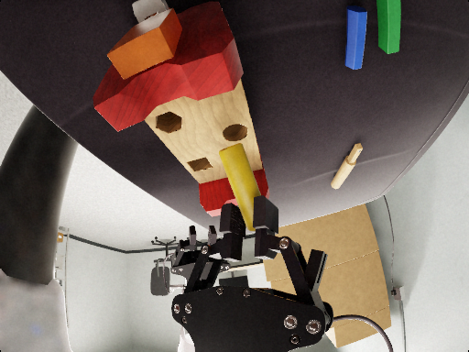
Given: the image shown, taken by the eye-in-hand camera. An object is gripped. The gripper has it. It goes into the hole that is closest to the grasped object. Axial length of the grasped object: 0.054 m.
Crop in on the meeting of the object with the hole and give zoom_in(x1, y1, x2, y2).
zoom_in(160, 90, 300, 230)
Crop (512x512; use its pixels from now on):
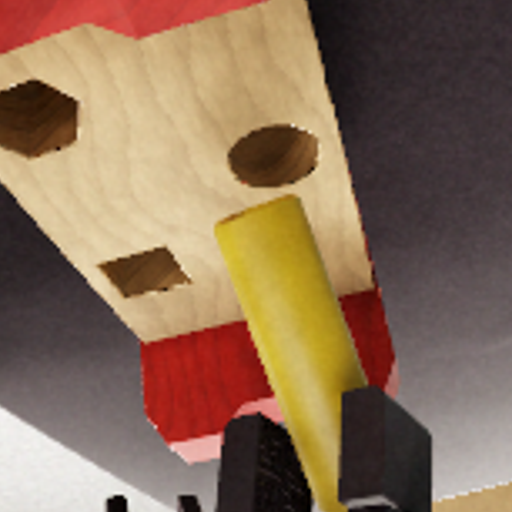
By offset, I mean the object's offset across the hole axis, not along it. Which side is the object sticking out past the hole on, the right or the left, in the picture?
left
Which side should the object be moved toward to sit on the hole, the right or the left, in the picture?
right
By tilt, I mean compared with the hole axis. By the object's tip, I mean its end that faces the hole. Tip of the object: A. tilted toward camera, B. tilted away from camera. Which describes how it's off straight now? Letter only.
A
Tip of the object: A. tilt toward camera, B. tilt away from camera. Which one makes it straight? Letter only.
B
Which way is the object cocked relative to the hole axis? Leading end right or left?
left
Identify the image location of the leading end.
[254, 207]
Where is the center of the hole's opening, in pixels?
[274, 158]
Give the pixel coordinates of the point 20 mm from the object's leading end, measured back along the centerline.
[295, 319]
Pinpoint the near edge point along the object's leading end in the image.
[258, 203]
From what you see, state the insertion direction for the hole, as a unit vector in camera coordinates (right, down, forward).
[-0.14, -0.87, 0.48]
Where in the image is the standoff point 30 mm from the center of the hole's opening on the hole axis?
[301, 305]
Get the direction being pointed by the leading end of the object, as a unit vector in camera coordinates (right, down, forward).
[-0.35, -0.93, -0.10]
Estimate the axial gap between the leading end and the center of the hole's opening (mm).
10.2
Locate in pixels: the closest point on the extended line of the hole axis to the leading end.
[282, 203]
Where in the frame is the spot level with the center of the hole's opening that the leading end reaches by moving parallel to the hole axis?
[246, 161]
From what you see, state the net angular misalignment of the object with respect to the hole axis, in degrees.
36.4
